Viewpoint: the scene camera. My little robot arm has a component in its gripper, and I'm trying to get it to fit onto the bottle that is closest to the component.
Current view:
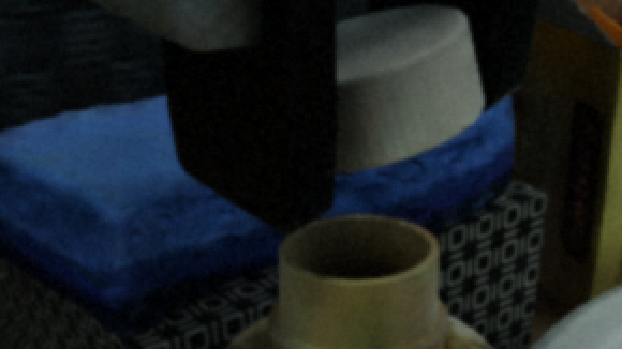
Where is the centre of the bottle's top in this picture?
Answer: (357, 246)

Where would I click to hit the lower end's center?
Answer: (373, 128)

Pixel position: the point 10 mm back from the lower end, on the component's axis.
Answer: (356, 52)

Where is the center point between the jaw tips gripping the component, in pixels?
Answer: (352, 137)

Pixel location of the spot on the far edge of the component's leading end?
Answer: (372, 93)

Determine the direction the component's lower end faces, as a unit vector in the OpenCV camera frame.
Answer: [0.31, 0.82, 0.49]

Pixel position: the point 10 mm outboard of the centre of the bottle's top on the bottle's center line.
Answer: (358, 176)

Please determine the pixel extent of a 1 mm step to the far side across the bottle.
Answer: 3.2

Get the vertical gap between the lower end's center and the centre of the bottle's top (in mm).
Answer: 15.9 mm

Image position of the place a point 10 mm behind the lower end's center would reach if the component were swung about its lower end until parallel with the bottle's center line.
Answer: (374, 49)

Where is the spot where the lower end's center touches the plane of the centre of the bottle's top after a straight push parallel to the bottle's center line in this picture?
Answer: (372, 242)

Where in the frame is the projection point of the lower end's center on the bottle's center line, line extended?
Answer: (358, 132)

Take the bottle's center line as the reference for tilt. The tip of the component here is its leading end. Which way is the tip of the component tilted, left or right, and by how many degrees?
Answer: Right, 13 degrees

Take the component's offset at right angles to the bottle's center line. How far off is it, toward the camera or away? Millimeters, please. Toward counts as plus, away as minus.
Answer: -1.1 mm

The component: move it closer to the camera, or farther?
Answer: Closer
